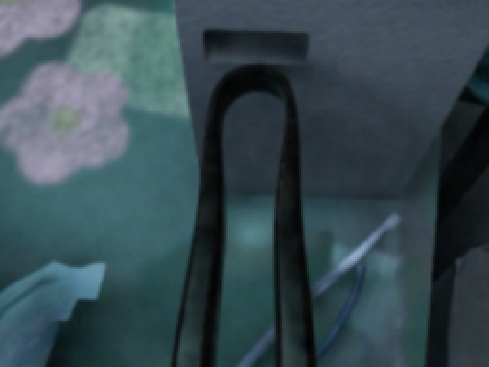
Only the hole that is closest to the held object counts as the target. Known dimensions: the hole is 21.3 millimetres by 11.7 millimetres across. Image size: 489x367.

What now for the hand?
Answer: Turn the held object 7 deg clockwise, as seen from its tail end. Then push it straight in.
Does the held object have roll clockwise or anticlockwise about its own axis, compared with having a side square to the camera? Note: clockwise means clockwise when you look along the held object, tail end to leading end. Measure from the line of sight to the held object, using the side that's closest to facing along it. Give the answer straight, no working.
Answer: anticlockwise
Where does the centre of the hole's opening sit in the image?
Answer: (255,47)
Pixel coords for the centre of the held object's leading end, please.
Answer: (255,74)
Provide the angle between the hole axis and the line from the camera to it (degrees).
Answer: 55 deg
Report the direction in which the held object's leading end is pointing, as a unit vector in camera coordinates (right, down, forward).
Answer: [0.03, -0.91, 0.41]
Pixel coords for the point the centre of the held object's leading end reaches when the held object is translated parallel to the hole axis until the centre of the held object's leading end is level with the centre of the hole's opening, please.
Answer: (256,47)
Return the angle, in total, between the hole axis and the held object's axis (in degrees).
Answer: 0 deg
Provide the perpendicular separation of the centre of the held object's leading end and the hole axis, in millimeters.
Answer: 0.2 mm
